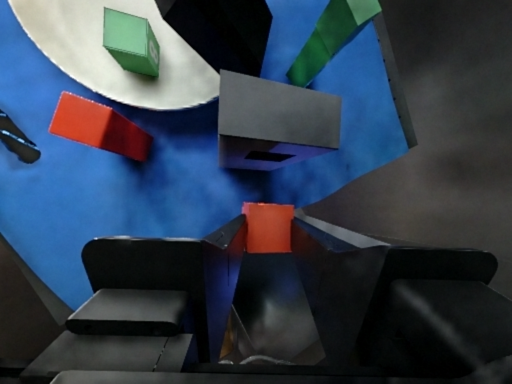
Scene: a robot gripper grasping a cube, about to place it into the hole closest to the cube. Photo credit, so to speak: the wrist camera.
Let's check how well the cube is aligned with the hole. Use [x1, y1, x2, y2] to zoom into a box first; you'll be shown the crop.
[180, 90, 350, 260]
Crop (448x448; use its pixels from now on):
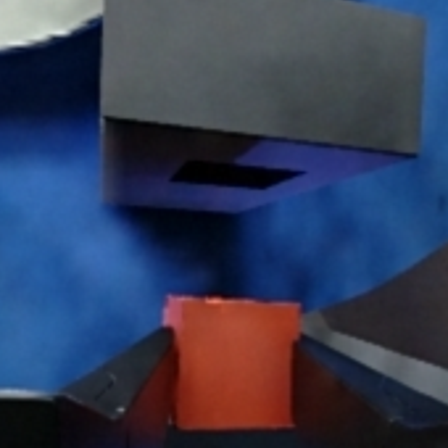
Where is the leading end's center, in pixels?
(227, 299)
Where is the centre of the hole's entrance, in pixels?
(231, 177)
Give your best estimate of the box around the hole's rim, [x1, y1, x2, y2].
[167, 159, 309, 189]
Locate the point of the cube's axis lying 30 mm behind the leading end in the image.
(221, 410)
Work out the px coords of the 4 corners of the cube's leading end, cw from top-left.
(166, 295), (259, 300), (301, 304), (183, 298)
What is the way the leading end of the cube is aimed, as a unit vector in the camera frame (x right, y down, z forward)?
[0.06, -1.00, 0.06]
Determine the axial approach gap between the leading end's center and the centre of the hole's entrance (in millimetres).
34 mm
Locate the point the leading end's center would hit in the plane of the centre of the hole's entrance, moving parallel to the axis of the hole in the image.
(232, 177)
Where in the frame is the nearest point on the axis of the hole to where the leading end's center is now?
(226, 299)
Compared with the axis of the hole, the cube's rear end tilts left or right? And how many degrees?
Left, 1 deg
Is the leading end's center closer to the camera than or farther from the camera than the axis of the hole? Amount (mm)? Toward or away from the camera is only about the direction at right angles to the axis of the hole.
Unclear from this view: somewhere between 4 mm closer and 11 mm farther. A closer look or another angle would help.
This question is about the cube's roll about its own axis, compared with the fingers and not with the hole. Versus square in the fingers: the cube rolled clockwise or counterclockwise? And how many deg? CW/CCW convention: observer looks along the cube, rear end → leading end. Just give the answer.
Clockwise, 12 deg
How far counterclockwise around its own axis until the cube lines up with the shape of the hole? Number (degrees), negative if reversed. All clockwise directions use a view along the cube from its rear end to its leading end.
-1
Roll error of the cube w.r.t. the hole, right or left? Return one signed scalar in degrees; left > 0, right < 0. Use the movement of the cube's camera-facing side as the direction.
+1
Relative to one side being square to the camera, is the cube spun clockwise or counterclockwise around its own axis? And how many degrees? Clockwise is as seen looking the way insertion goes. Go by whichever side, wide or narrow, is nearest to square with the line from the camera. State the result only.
Clockwise, 17 deg
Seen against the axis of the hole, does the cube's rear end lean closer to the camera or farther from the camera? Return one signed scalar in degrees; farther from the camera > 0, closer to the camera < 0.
-5
